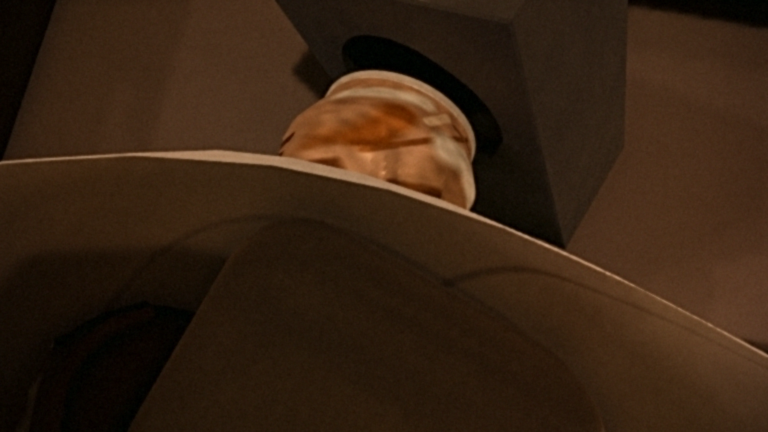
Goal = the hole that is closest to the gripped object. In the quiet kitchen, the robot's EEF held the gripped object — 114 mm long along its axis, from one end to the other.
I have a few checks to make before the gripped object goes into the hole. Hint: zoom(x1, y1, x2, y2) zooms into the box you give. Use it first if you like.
zoom(290, 0, 630, 340)
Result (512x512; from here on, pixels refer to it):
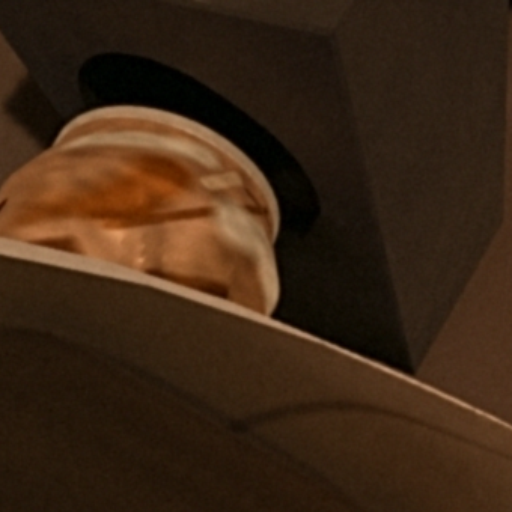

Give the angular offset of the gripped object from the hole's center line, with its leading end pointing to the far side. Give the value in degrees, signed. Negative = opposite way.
19

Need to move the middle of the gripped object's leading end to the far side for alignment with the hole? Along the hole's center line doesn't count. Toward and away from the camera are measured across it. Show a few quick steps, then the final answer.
Leading end at (163, 196), hole at (195, 155)
Gap along the axis ≈ 13.9 mm
Pushed straight in, it lands at (195, 149)
Its miss has a component of 5.3 px to the near side
Scale that way ≈ 1.65 px/mm
Offset = 5.3 / 1.65 = 3.2 mm
Final answer: Yes

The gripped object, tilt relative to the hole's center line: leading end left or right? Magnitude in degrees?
Left, 8 degrees
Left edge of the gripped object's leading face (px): (56, 140)
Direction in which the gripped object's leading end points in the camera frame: [0.34, -0.82, 0.46]
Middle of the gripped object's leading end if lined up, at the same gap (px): (164, 202)
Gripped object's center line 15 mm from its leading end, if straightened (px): (128, 249)
